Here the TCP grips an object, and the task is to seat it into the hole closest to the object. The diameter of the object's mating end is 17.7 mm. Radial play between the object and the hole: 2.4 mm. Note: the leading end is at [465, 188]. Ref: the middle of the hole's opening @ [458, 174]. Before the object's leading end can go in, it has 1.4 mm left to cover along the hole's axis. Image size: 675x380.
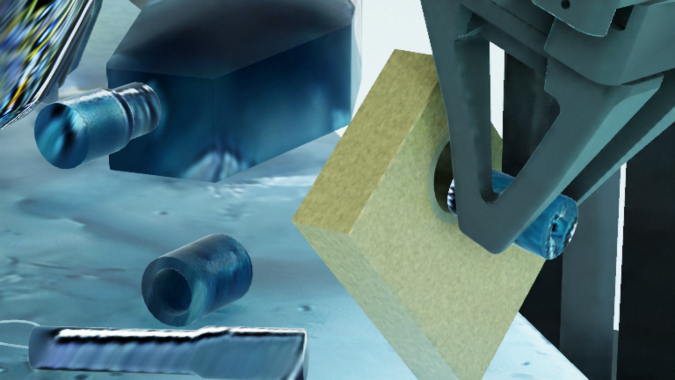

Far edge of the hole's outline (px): [480, 178]
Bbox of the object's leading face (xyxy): [446, 161, 483, 215]
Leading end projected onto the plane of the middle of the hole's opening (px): [461, 187]
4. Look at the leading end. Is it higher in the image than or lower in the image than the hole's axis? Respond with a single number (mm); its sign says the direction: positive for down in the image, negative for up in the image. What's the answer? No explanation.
+3.5
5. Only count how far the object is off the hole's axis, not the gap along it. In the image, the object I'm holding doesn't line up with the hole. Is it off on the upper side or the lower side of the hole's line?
lower
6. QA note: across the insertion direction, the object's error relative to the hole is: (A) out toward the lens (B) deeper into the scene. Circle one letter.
B
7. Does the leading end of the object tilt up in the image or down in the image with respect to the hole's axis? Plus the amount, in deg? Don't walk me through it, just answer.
10° up
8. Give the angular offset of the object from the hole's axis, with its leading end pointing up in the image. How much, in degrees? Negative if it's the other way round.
+10
